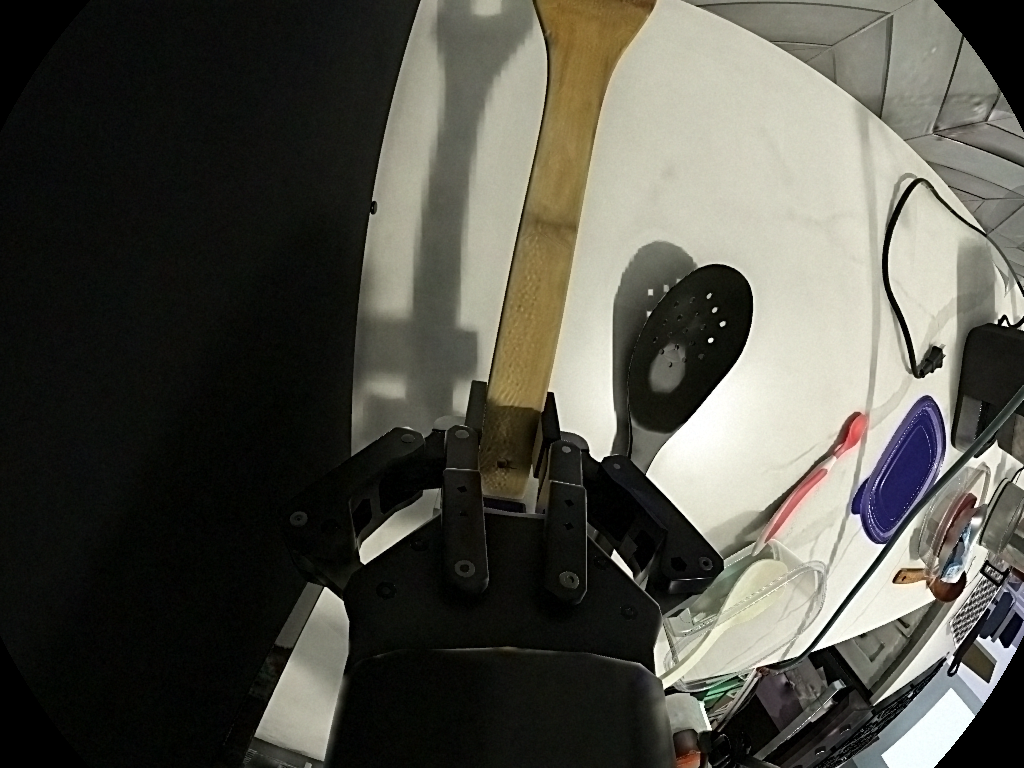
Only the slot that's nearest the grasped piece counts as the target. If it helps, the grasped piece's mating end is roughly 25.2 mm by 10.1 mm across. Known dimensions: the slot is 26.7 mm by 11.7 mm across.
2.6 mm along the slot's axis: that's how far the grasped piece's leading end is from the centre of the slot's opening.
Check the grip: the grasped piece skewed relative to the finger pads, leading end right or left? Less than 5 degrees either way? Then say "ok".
ok
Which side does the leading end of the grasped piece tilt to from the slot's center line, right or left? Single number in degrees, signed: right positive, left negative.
0
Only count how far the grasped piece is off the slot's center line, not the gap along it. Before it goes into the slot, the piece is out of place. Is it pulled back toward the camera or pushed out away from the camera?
Pushed out
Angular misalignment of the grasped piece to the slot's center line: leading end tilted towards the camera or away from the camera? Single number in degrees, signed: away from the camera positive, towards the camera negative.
+4
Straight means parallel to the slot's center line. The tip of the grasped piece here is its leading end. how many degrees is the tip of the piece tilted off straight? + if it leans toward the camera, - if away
-4°
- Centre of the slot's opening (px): [494, 505]
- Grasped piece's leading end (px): [496, 491]
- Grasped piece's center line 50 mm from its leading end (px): [516, 393]
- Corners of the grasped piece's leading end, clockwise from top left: [471, 482], [521, 489], [523, 501], [470, 494]
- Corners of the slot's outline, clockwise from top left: [466, 494], [522, 503], [524, 517], [464, 508]
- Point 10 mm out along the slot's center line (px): [498, 487]
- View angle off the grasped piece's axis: 56 degrees
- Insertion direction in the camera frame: [-0.19, 0.95, 0.24]
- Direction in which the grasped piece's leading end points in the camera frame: [-0.18, 0.93, 0.31]
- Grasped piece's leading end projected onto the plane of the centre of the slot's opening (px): [495, 496]
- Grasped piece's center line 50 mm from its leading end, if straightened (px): [517, 391]
